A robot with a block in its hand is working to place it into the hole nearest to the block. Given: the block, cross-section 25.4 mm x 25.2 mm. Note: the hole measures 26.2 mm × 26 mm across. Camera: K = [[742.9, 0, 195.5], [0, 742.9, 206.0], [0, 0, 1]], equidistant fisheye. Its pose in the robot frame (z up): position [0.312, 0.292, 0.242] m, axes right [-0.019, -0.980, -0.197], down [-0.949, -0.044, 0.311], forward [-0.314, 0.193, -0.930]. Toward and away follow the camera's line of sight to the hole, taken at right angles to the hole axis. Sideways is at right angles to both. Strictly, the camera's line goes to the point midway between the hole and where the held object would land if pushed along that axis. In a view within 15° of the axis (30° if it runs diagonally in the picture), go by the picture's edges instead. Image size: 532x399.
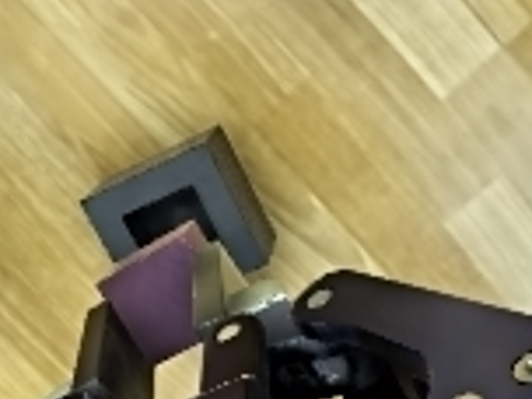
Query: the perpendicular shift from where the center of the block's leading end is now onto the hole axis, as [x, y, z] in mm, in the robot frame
[0.3, 8.3, 0.0]
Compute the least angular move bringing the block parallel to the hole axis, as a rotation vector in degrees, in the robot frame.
[-6, -11, 0]
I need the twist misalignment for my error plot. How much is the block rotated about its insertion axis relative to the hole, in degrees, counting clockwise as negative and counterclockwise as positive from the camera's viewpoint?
4°
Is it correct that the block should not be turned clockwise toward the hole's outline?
No
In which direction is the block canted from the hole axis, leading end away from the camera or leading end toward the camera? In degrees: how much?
away, 12°
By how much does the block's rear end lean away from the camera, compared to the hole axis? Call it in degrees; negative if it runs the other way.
-12
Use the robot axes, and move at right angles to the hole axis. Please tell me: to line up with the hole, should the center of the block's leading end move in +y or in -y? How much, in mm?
+y, 8 mm
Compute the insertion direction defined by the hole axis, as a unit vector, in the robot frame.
[0.00, 0.00, -1.00]
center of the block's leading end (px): (177, 280)
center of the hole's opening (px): (174, 236)
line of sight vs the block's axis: 15°
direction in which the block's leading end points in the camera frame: [0.10, -0.14, 0.99]
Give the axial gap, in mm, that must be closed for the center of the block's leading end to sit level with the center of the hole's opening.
Can't tell exactly at this size: about 24 to 49 mm. A closer look would help.
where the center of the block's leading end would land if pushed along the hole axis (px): (200, 238)
